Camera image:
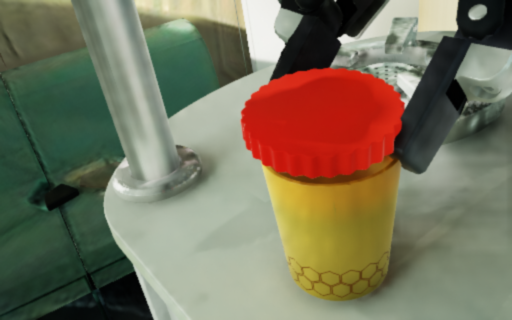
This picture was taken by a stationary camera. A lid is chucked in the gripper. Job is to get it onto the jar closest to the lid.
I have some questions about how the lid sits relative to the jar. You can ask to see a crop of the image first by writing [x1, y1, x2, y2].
[240, 20, 490, 270]
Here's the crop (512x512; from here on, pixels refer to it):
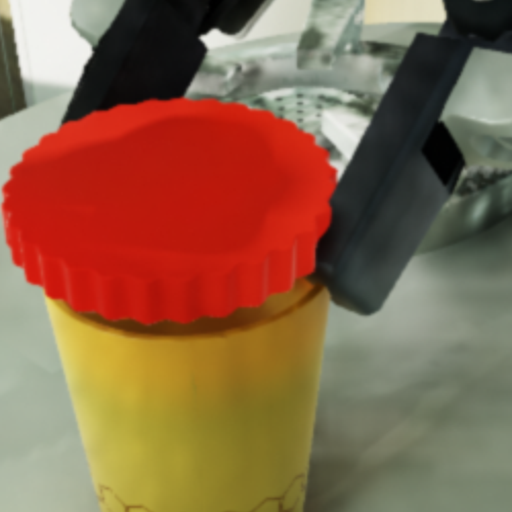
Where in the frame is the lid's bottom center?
(167, 219)
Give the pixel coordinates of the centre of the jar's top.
(183, 254)
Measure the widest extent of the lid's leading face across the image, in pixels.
329
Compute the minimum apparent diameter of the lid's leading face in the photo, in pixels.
188
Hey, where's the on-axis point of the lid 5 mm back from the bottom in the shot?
(165, 192)
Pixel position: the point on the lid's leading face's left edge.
(7, 230)
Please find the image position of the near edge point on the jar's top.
(191, 339)
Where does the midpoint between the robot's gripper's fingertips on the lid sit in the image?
(191, 257)
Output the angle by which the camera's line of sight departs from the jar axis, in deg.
59.3
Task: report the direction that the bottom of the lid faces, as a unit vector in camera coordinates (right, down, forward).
[0.13, 0.78, 0.62]
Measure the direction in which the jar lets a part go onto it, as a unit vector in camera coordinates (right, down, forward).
[0.14, 0.84, 0.52]
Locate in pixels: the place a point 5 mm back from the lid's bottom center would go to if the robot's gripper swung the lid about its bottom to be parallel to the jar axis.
(164, 190)
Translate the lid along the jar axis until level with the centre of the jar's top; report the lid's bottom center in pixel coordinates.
(169, 246)
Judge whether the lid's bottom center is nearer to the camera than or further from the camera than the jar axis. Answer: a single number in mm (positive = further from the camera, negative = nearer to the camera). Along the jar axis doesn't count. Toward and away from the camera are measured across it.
2.6
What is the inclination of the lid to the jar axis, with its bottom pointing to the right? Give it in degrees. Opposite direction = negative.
-1.2
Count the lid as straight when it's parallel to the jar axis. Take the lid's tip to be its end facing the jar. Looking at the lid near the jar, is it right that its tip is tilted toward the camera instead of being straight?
No
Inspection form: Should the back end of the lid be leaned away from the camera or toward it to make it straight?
The back end should be leaned 6.4° away from the camera.
